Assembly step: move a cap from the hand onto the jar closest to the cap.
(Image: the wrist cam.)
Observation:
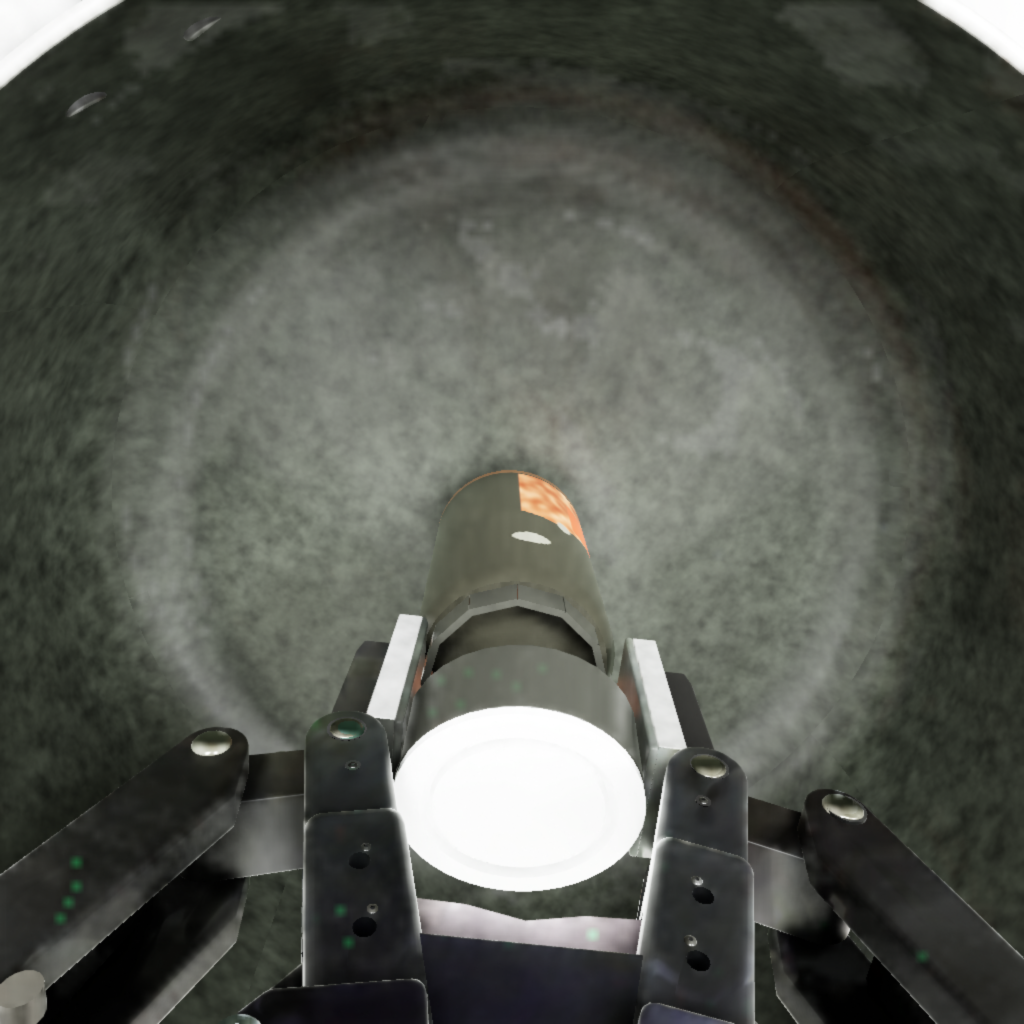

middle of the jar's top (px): [514, 684]
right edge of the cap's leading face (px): [636, 734]
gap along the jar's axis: 10.3 mm
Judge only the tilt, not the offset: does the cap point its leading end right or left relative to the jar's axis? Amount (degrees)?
3° right
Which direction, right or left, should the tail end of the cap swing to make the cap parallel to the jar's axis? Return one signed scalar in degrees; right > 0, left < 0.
3
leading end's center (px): [520, 735]
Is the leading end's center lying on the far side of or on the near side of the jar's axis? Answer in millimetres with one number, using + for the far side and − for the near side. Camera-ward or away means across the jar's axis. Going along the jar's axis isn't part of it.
4.3
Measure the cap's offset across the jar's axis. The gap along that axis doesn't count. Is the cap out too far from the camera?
Yes
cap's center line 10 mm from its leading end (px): [519, 778]
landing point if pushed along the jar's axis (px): [519, 704]
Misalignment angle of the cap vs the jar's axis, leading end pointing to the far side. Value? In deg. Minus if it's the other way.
-11
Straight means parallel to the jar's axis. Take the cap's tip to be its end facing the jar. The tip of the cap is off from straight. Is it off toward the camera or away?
toward
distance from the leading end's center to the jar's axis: 4.3 mm
